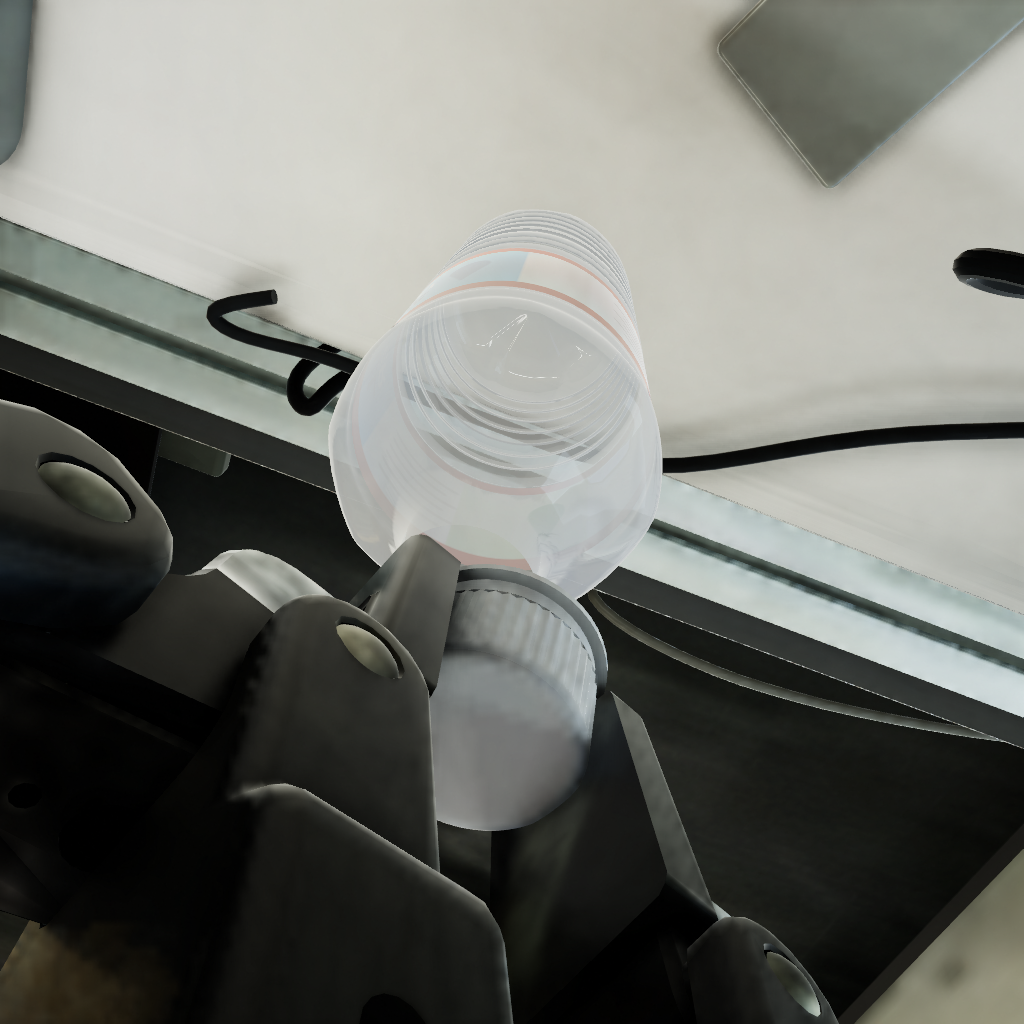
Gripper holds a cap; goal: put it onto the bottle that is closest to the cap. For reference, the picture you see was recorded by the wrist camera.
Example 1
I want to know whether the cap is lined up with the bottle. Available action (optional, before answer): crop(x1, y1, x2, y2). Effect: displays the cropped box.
crop(240, 370, 740, 870)
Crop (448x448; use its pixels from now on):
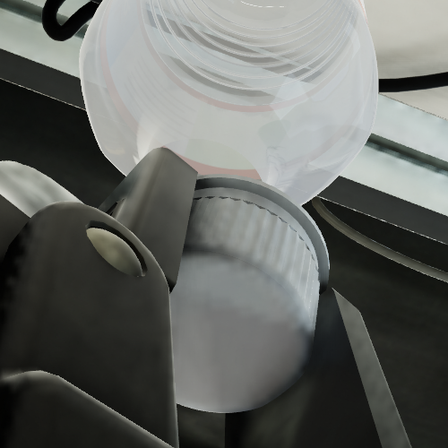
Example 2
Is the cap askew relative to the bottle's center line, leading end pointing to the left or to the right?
right
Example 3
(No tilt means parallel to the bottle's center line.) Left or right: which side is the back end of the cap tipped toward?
Left
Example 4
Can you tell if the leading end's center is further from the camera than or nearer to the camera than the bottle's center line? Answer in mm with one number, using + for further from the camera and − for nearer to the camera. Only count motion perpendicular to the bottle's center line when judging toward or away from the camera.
-4.4
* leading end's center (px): [230, 258]
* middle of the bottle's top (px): [208, 161]
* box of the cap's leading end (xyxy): [136, 171, 329, 336]
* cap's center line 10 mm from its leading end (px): [216, 304]
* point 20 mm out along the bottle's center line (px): [192, 224]
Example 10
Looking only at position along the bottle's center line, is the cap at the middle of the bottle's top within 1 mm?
no
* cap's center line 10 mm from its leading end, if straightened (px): [222, 306]
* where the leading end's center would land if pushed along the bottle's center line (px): [249, 148]
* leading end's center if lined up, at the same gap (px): [179, 273]
